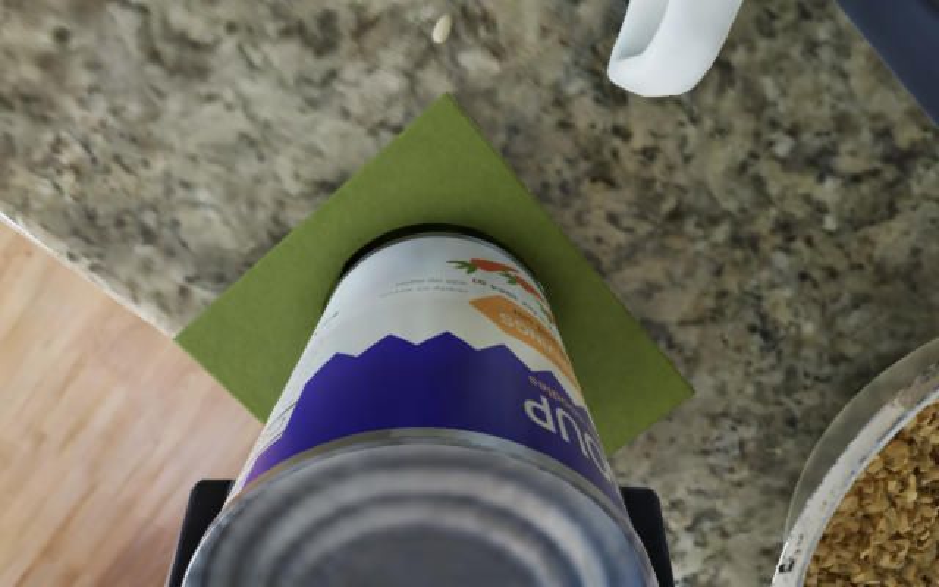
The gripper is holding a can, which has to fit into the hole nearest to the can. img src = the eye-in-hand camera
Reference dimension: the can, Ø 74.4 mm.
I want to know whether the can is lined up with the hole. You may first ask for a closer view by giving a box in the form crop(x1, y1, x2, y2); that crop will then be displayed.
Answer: crop(200, 57, 730, 587)
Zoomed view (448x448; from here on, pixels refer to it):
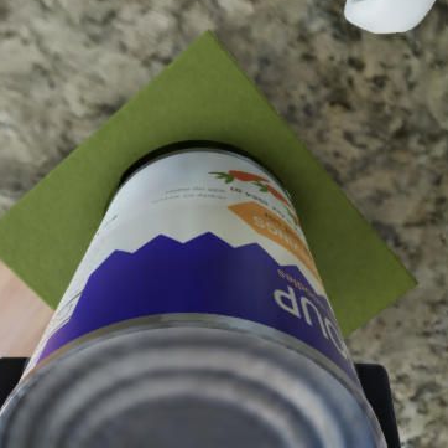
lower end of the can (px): (202, 244)
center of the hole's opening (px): (200, 237)
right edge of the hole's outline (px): (297, 244)
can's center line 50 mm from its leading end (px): (198, 316)
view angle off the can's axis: 24.4°
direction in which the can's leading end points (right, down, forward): [-0.02, -0.34, 0.94]
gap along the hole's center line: 5 mm
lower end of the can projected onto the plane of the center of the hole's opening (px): (202, 239)
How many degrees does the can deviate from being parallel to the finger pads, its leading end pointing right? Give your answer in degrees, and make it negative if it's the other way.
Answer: +0.8
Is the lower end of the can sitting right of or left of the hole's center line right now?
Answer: right
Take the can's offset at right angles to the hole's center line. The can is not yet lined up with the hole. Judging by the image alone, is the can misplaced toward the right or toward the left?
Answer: Toward the right
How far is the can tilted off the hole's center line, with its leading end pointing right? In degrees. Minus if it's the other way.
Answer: -0.3
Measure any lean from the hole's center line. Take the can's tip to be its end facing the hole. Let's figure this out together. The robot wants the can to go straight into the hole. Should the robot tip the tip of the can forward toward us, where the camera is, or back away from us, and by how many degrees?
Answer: Back away from us, 3.1 degrees.
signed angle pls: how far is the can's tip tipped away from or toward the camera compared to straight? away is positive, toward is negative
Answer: -3.1°
